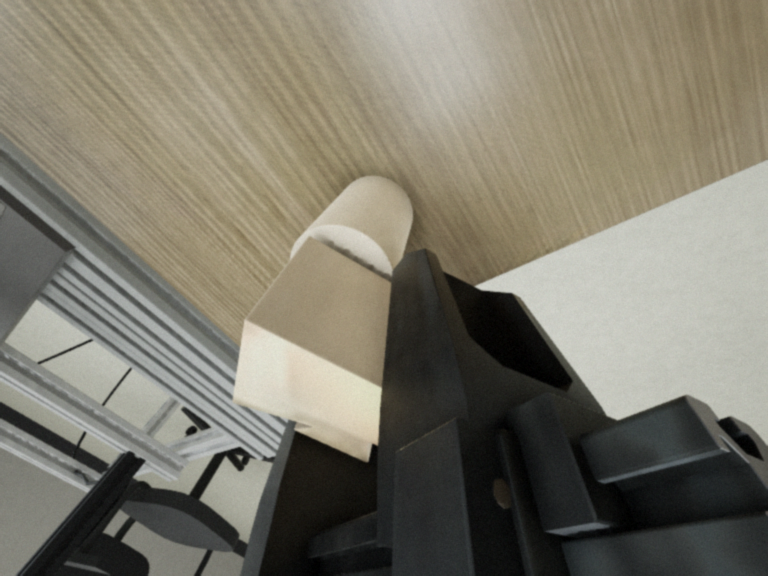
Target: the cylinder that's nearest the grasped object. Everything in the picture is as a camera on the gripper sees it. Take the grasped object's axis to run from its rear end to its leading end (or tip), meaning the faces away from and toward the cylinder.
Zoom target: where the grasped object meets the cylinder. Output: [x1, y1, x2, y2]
[250, 100, 590, 440]
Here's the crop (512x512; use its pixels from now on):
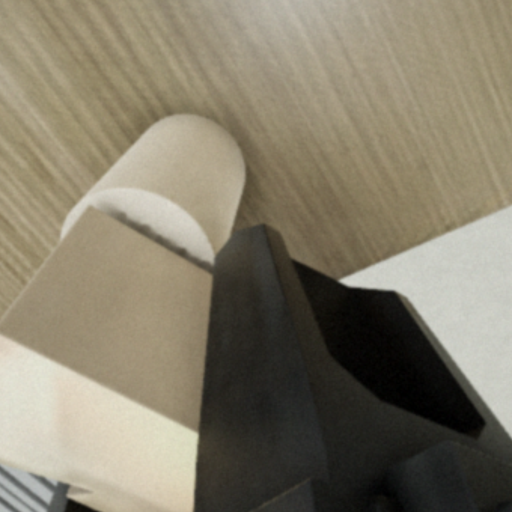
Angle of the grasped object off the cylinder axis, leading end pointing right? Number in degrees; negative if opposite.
-1
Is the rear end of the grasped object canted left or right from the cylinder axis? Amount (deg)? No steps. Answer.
1 degree right
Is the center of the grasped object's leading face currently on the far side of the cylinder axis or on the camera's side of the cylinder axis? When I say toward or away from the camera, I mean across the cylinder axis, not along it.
far side
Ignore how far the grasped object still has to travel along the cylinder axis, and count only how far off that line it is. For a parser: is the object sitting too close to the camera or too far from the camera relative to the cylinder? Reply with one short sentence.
It is too far from the camera.
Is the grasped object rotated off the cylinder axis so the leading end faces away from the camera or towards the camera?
towards
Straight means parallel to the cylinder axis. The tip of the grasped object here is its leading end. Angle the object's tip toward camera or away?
away
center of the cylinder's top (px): (136, 264)
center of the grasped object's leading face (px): (224, 333)
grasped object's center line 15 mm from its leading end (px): (210, 397)
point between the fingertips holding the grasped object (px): (201, 363)
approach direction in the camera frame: [0.18, -0.56, 0.81]
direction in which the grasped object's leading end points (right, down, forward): [0.18, -0.61, 0.77]
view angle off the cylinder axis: 37 degrees
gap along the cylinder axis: 1.8 mm
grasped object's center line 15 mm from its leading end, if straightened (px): (210, 393)
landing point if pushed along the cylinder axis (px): (225, 326)
